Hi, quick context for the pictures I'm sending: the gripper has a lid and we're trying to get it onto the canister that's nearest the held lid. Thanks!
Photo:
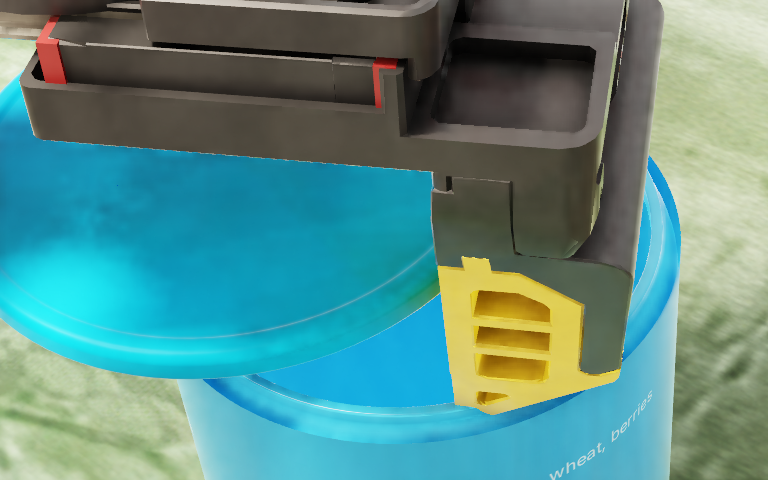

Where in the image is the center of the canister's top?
(411, 222)
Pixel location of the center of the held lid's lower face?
(233, 168)
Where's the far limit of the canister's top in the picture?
(377, 71)
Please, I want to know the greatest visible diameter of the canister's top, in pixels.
499
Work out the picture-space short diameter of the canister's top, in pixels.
345
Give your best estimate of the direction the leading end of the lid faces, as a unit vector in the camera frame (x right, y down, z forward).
[0.09, 0.71, 0.70]
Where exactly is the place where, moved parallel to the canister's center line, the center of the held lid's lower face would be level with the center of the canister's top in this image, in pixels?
(242, 208)
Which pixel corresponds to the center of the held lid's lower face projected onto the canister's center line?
(406, 181)
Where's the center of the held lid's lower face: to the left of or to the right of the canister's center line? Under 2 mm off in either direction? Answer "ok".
Left
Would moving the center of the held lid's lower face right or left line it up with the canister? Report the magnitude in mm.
30 mm right
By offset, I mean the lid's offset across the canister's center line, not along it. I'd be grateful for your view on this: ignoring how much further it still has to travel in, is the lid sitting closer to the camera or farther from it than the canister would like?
farther
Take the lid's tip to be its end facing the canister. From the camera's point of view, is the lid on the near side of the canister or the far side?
The far side.
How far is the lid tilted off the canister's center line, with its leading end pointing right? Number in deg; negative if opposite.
-0.5
